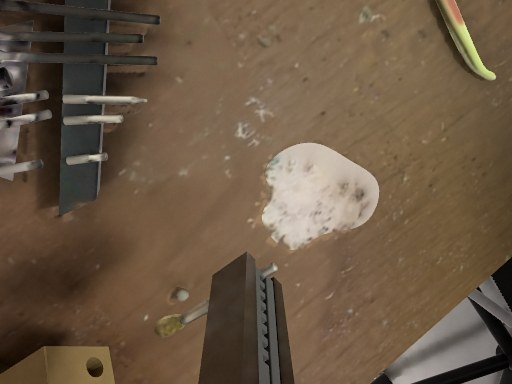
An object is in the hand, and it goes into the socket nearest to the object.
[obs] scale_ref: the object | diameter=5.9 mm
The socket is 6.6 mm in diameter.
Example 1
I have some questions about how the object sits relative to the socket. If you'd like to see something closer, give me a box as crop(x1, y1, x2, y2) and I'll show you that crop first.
crop(60, 214, 230, 384)
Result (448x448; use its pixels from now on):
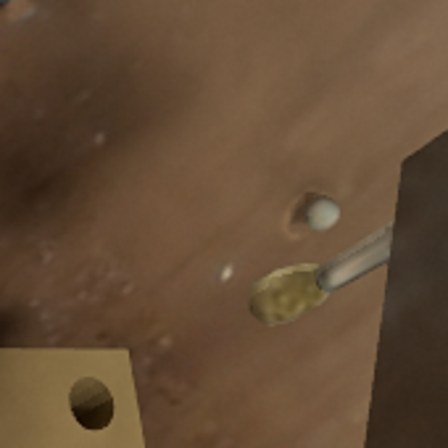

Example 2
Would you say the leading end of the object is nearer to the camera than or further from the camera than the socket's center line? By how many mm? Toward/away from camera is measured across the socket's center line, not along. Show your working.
Leading end at (256, 310), socket at (91, 403)
Gap along the axis ≈ 27.7 mm
Pushed straight in, it lands at (101, 400)
Its miss has a component of 10.3 px further from the camera
Scale that way ≈ 6.53 px/mm
Offset = 10.3 / 6.53 = 1.6 mm
So: 1.6 mm further
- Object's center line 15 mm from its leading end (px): (350, 256)
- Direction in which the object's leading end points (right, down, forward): [-0.76, 0.51, 0.41]
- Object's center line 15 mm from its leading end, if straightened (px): (350, 256)
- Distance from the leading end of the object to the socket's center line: 1.6 mm
